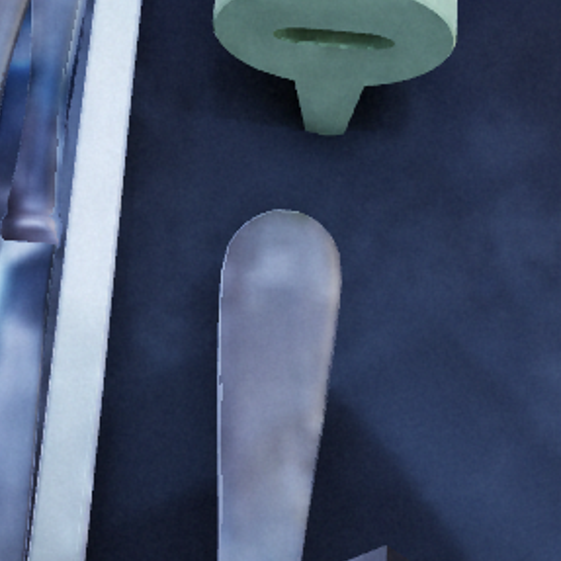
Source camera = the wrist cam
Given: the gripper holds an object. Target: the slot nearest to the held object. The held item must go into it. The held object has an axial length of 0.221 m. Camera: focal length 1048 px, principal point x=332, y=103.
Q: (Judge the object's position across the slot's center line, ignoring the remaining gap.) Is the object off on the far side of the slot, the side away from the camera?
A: Yes

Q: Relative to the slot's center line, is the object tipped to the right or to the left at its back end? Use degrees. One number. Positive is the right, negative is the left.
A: 0.5

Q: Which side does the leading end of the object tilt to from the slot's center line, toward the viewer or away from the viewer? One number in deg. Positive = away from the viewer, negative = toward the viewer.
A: 6.3

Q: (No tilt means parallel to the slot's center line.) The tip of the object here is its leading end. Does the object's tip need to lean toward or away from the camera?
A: It needs to lean toward the camera.

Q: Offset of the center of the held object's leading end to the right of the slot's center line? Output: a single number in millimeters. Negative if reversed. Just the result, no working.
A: -6.0

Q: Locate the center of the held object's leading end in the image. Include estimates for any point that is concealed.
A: x=286, y=211

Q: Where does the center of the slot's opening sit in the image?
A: x=333, y=39

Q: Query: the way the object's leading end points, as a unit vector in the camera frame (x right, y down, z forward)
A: [0.05, -0.88, 0.47]

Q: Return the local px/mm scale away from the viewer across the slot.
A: 2.3

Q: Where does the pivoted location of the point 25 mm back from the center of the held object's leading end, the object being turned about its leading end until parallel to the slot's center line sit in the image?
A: x=274, y=350

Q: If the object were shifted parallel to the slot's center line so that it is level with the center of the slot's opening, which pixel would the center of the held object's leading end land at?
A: x=301, y=48

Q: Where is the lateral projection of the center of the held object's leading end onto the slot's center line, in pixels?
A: x=320, y=205
